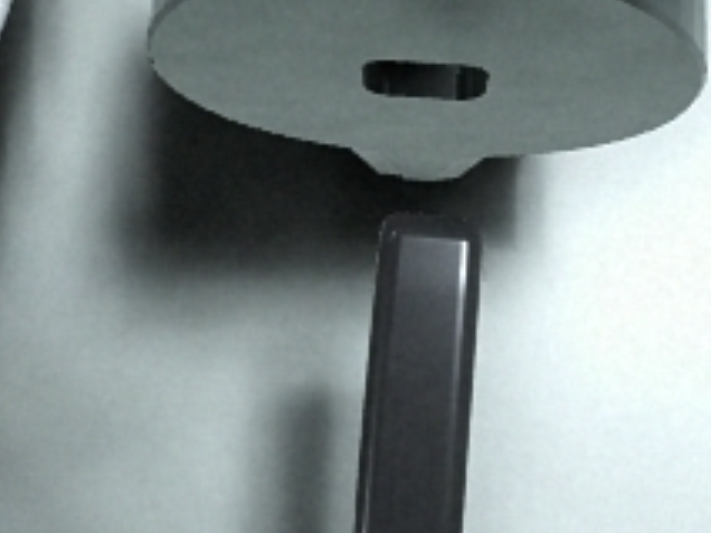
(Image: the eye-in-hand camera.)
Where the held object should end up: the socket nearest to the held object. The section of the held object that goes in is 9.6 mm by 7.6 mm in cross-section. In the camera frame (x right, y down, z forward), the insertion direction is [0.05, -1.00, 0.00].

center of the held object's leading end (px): (433, 215)
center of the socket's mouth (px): (424, 81)
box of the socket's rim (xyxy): [362, 60, 488, 100]
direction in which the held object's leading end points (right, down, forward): [0.09, -0.99, -0.09]
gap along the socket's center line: 13.2 mm
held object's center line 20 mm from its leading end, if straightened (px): (420, 444)
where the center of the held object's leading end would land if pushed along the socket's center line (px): (443, 76)

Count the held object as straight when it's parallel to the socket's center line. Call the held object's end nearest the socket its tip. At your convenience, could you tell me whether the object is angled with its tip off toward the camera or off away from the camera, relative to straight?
Toward

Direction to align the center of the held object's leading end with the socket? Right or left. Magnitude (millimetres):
left, 1.6 mm

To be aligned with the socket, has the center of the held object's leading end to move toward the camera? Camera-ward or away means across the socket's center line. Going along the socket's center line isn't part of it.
no

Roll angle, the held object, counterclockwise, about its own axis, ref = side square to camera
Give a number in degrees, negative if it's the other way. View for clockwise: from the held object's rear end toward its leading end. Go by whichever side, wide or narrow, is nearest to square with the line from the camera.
0
